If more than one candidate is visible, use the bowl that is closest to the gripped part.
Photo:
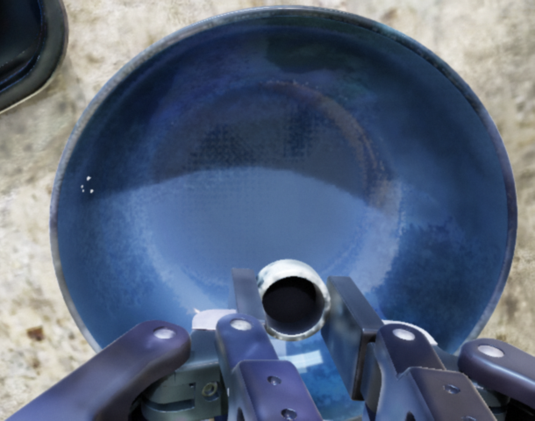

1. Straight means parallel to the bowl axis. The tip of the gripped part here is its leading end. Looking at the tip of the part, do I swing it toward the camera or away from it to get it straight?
Toward
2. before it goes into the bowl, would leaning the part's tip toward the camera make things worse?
no
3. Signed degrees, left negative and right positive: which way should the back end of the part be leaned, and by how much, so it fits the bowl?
-5°
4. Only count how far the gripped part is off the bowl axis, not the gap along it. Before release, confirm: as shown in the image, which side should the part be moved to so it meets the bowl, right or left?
Left
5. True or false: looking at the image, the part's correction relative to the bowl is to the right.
False
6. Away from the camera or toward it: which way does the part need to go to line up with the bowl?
toward
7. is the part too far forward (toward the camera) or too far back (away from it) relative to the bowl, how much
too far back, 1.3 mm
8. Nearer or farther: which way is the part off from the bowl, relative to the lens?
Farther
